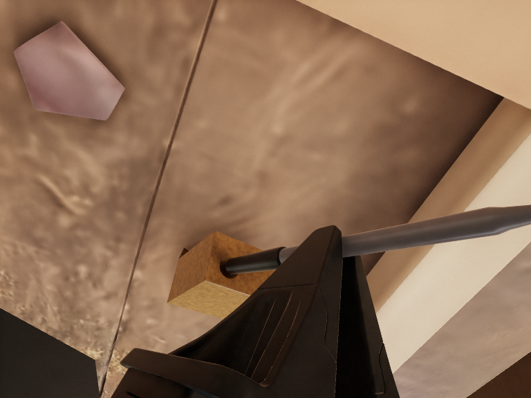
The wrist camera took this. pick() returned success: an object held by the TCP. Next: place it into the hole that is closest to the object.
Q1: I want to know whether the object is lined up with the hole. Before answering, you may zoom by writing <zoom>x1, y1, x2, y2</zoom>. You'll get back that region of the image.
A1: <zoom>190, 210, 290, 310</zoom>
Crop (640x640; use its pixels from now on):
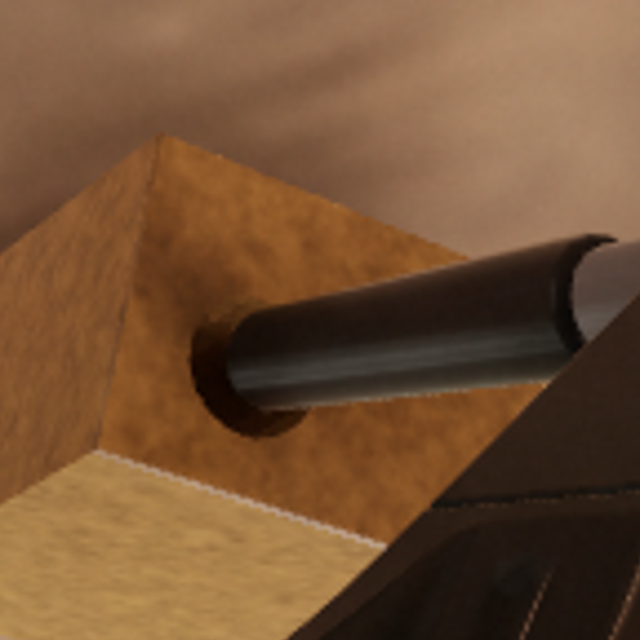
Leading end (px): [259, 361]
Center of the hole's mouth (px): [254, 367]
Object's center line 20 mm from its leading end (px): [405, 336]
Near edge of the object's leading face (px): [220, 383]
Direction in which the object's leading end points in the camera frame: [-0.63, 0.24, 0.74]
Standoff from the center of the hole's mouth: 1.6 mm
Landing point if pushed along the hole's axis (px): [249, 367]
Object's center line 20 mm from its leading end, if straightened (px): [390, 286]

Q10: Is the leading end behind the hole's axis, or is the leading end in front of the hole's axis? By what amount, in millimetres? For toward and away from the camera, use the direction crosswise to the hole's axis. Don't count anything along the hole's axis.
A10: 0.4 mm in front

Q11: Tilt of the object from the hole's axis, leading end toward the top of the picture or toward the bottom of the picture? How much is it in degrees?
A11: 11° up

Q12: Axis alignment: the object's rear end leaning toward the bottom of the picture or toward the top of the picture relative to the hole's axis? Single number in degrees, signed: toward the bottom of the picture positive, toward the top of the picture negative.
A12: 11
